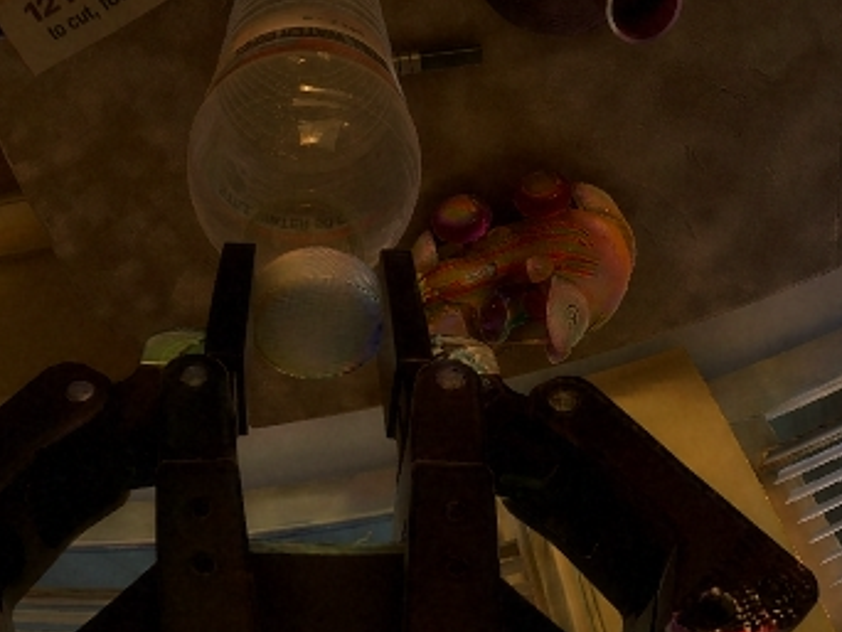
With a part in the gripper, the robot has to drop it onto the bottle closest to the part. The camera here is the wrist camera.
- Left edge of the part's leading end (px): [249, 301]
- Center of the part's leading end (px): [316, 301]
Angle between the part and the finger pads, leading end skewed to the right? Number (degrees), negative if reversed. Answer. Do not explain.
-0.3
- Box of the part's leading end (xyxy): [249, 246, 384, 350]
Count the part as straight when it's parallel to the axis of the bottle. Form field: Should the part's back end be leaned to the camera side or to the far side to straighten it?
The back end should be leaned 4.0° to the far side.
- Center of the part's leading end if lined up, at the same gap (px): [302, 301]
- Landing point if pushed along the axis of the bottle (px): [316, 278]
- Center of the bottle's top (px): [302, 278]
